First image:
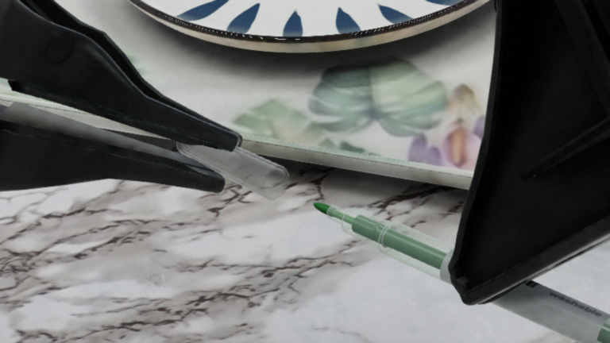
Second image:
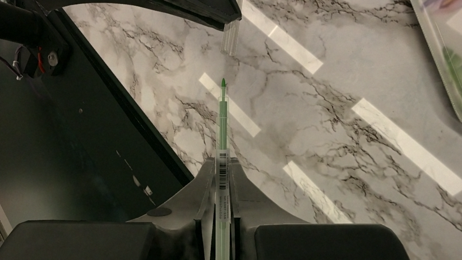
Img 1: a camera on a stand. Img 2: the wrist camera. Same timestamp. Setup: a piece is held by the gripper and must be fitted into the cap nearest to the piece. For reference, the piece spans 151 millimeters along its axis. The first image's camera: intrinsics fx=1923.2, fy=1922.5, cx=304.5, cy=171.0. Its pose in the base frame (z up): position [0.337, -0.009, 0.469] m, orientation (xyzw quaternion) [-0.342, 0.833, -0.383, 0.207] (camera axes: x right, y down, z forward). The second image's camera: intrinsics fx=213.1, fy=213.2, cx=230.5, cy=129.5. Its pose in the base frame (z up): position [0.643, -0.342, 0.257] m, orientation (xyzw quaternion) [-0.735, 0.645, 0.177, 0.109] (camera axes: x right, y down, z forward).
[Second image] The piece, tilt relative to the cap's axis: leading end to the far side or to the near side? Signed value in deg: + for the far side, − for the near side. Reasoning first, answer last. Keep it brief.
If it were straight, the piece would be seen about 78° from end-on
It's seen about 79° from end-on
Its tail end leans 79 - 78 = 1° to the far side, so its leading end points to the near side
Answer: -1
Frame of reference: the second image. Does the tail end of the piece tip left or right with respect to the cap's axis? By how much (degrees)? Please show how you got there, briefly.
Leading end at (223, 77)
50 mm back along its center line: (223, 151)
If it were straight, that would be at (212, 150)
The difference has a component of 10.6 px right
At about 1.46 px/mm, that's 10.6 / 1.46 = 7.3 mm
Its tail end leans asin(7.3 / 50) = 8° that way, so its leading end points left
Answer: Right, 8 degrees
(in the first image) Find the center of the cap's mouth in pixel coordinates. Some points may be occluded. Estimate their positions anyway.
(275, 183)
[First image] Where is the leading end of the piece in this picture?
(313, 203)
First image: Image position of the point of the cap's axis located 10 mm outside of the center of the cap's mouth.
(298, 194)
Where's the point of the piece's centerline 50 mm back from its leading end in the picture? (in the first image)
(456, 267)
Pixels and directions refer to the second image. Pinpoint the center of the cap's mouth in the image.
(227, 53)
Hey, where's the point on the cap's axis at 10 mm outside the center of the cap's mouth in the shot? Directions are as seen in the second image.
(225, 68)
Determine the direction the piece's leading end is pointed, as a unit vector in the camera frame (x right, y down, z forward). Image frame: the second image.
[0.01, -1.00, -0.05]
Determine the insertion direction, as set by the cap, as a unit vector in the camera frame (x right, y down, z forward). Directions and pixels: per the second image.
[0.15, -0.99, -0.02]
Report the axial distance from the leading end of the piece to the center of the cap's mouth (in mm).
16.7 mm
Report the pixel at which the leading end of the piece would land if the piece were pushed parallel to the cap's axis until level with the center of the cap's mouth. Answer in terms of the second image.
(227, 53)
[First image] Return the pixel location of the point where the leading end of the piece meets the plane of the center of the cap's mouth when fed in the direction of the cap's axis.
(274, 184)
